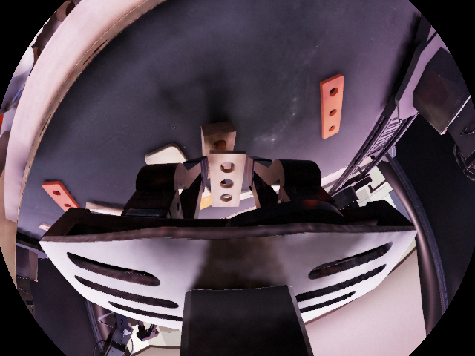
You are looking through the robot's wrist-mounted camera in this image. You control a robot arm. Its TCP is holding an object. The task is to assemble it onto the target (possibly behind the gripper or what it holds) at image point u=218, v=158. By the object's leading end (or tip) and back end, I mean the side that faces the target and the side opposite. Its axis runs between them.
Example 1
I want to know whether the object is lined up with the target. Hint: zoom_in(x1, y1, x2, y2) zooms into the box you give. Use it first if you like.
zoom_in(190, 110, 300, 220)
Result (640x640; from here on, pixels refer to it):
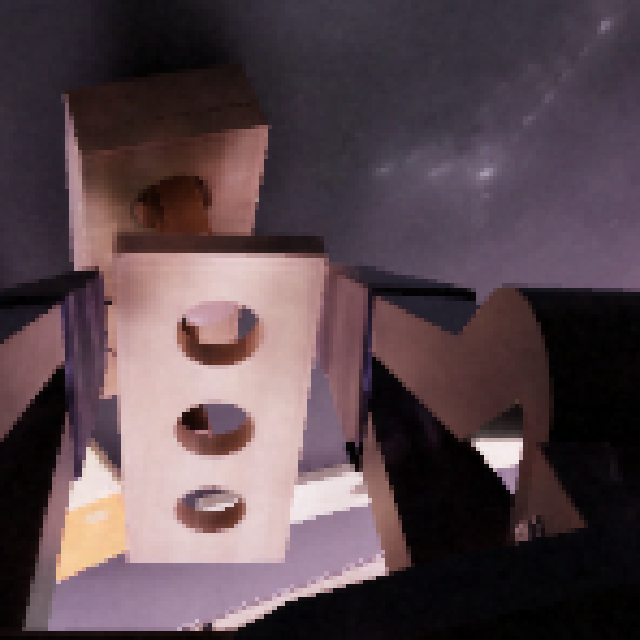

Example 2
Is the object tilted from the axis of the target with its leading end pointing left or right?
Right

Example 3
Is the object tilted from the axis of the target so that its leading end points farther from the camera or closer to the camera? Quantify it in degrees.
Farther, 18.1°

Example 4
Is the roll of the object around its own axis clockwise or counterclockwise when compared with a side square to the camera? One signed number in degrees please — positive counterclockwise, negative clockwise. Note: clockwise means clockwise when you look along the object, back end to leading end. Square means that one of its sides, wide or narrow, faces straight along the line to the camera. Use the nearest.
-4.0

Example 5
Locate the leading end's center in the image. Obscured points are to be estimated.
(211, 410)

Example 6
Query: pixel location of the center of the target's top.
(168, 281)

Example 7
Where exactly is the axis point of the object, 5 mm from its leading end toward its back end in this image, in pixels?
(212, 432)

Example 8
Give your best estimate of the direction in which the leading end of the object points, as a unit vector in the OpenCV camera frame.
[-0.08, -0.70, 0.71]

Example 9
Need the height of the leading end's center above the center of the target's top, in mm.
26.5 mm

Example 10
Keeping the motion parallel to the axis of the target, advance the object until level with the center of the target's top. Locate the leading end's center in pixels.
(168, 283)
